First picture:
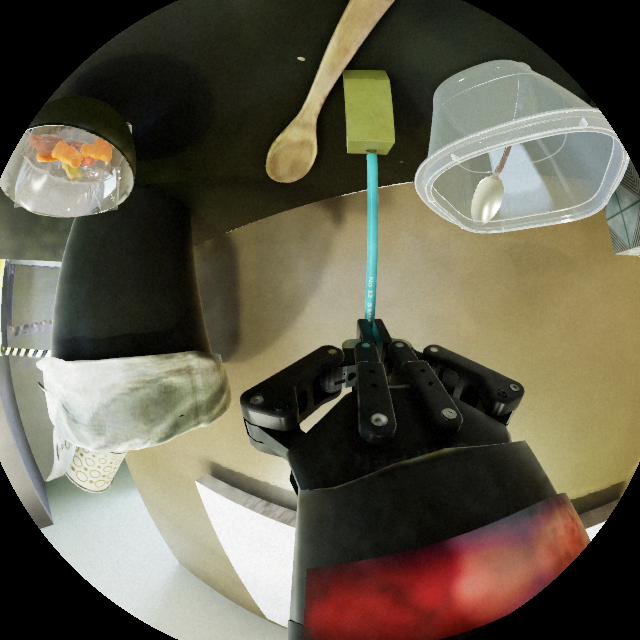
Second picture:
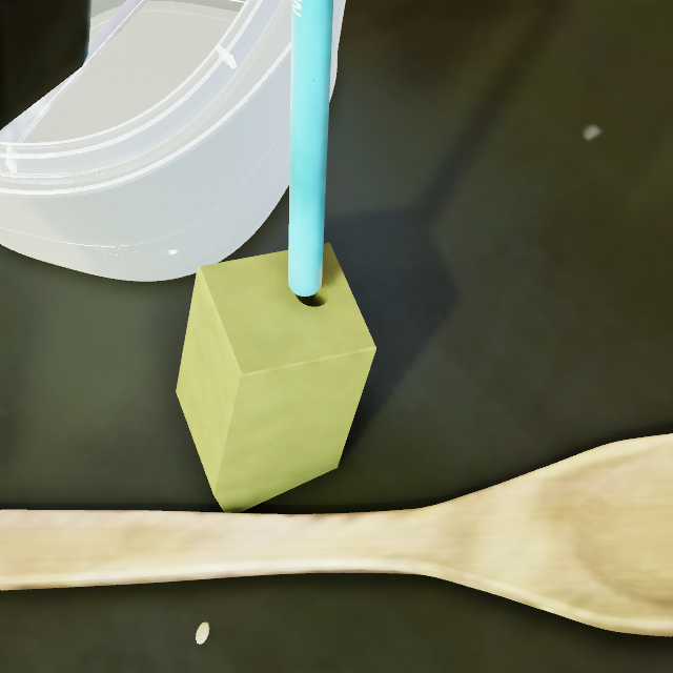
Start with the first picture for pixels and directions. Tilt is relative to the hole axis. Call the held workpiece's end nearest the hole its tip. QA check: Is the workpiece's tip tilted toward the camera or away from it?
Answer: The tip is tilted 9° away from the camera.

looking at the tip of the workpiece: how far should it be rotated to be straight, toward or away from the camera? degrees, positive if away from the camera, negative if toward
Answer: -9°

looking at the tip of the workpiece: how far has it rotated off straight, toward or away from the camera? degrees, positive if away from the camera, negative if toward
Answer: +9°

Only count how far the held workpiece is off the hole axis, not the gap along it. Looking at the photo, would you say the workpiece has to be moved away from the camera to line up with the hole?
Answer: Yes
